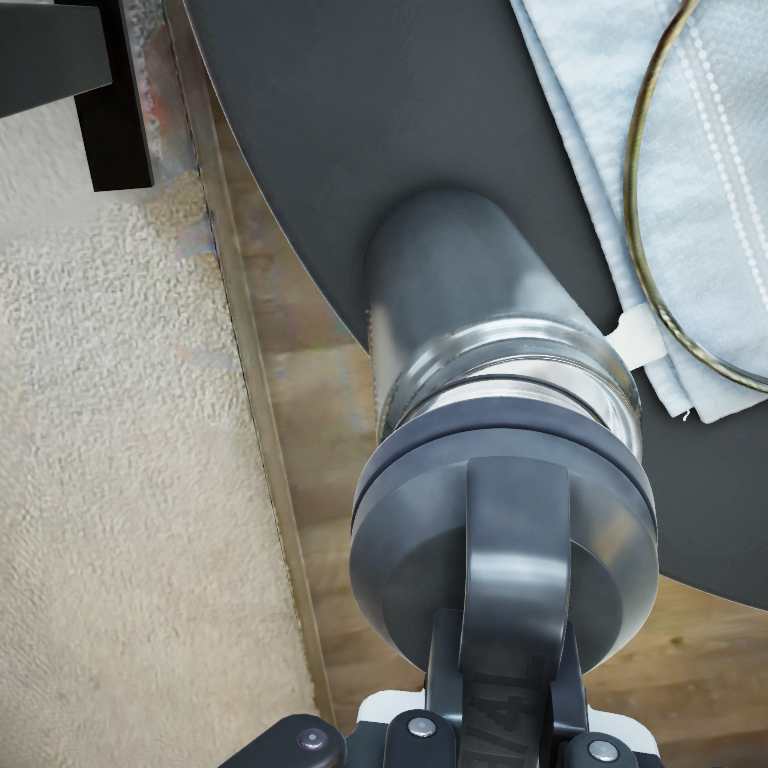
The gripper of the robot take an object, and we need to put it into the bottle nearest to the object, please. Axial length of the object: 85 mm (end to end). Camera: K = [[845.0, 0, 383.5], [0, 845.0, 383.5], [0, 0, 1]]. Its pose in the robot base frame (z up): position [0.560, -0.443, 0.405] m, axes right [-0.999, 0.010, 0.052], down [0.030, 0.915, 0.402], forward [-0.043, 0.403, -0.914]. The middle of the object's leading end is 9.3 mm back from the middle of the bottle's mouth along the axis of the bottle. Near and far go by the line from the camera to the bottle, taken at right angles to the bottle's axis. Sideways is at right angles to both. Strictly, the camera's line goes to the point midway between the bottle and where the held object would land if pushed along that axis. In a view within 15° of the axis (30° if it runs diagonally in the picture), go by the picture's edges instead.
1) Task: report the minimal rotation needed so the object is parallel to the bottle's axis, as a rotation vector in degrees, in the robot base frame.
[7, -10, 0]
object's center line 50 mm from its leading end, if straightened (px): [538, 577]
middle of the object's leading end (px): [500, 472]

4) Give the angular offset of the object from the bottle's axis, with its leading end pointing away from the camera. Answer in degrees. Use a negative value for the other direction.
-2.9

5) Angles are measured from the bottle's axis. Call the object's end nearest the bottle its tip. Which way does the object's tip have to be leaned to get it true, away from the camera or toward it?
Away
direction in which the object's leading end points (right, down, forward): [0.12, -0.51, 0.85]

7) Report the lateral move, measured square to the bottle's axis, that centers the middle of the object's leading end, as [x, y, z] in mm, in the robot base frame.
[-8.2, 4.1, 0.0]

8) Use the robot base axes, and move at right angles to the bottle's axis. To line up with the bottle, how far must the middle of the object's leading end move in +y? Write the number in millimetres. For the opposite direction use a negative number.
4.1

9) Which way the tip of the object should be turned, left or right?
It should be turned to the left.

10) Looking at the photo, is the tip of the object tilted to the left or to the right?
To the right.
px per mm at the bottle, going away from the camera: 2.8
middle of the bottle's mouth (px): [521, 467]

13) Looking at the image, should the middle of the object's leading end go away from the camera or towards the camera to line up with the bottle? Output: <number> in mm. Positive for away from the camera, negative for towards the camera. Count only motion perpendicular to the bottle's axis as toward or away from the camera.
6.7
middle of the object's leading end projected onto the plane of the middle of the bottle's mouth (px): [494, 456]
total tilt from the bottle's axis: 11.9°
